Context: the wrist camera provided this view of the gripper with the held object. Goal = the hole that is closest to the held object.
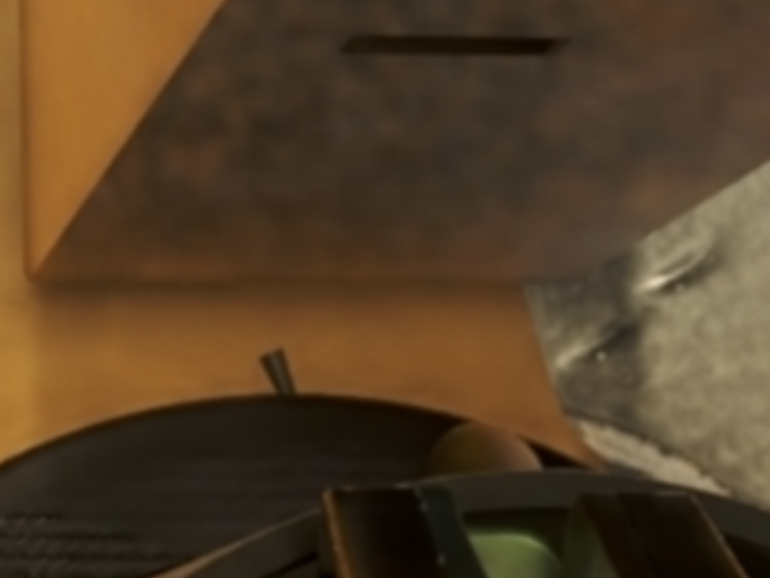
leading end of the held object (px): [480, 529]
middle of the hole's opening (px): [455, 45]
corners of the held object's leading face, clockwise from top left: [400, 528], [562, 524], [559, 530], [400, 534]
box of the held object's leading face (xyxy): [400, 524, 562, 534]
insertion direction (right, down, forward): [-0.02, -0.99, 0.11]
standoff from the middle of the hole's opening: 27.9 mm
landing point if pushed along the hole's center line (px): [463, 60]
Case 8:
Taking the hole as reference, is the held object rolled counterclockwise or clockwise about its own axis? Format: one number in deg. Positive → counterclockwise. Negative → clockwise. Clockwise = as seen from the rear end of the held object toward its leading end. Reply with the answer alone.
14
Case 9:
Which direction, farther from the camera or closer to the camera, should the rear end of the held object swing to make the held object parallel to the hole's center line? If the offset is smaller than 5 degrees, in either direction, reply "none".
none
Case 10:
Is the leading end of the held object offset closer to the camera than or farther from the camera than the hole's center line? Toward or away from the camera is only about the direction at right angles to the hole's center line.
farther
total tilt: 0 degrees
